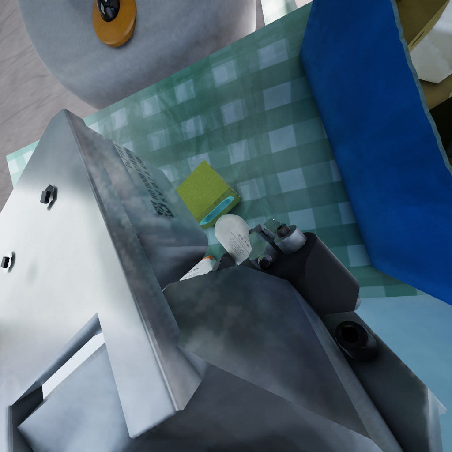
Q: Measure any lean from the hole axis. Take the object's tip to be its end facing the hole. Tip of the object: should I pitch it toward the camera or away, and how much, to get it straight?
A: Toward, 5°
